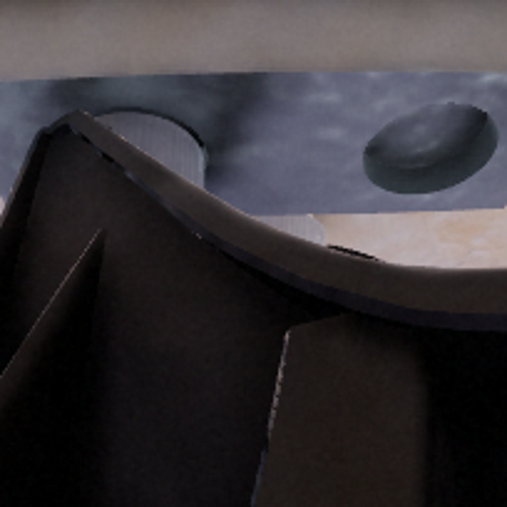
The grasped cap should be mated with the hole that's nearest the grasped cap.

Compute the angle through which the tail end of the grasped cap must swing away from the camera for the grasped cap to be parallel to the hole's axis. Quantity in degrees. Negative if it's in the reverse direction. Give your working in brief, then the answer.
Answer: Leading end at (131, 164)
10 mm back along its center line: (128, 202)
If it were straight, that would be at (126, 203)
The difference has a component of 1.7 px toward the camera
At about 2.69 px/mm, that's 1.7 / 2.69 = 0.6 mm
Its tail end leans asin(0.6 / 10) = 3° that way, so its leading end points away from the camera
So: 3

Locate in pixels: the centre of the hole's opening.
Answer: (134, 157)

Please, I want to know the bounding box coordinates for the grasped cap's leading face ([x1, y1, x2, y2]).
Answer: [59, 112, 203, 206]

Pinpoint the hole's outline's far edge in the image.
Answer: (128, 197)

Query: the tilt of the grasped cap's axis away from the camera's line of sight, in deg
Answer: 50°

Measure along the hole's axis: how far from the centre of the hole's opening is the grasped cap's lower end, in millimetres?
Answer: 1.8 mm

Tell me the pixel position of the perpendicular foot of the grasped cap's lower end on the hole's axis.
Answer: (133, 163)

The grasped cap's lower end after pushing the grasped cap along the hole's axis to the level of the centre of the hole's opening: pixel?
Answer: (132, 157)
